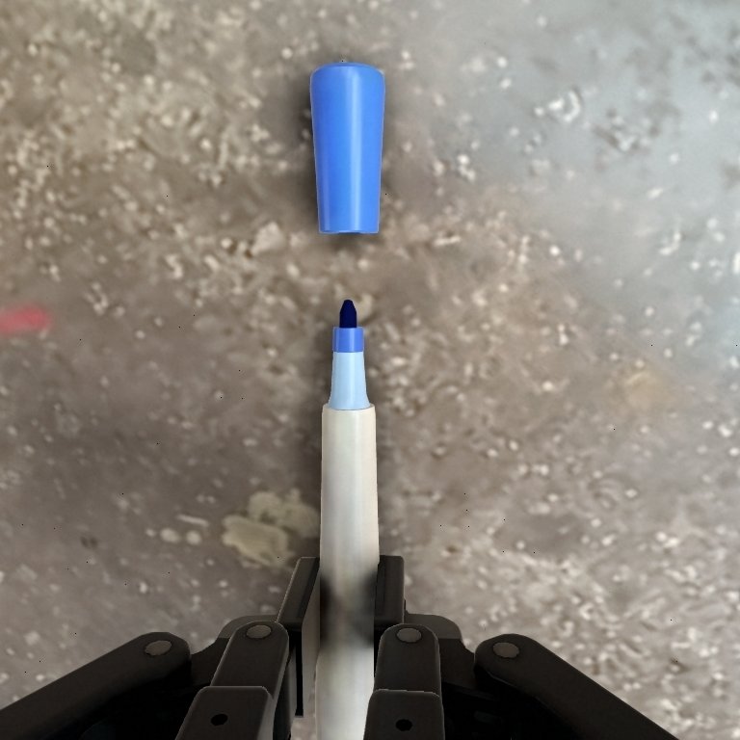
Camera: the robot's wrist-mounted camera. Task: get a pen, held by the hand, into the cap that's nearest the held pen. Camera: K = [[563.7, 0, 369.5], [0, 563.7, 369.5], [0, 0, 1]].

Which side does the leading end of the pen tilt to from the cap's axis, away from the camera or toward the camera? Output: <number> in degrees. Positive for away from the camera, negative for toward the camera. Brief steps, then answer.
Leading end at [348, 299]
50 mm back along its center line: [349, 489]
If it were straight, that would be at [349, 483]
The difference has a component of 7.1 px toward the camera
At about 1.57 px/mm, that's 7.1 / 1.57 = 4.5 mm
Its tail end leans asin(4.5 / 50) = 5° that way, so its leading end points away from the camera
=> 5
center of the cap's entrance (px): [348, 233]
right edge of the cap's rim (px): [371, 233]
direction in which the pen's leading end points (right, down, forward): [0.00, -0.99, -0.13]
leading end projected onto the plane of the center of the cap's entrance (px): [347, 232]
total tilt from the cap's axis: 5 degrees
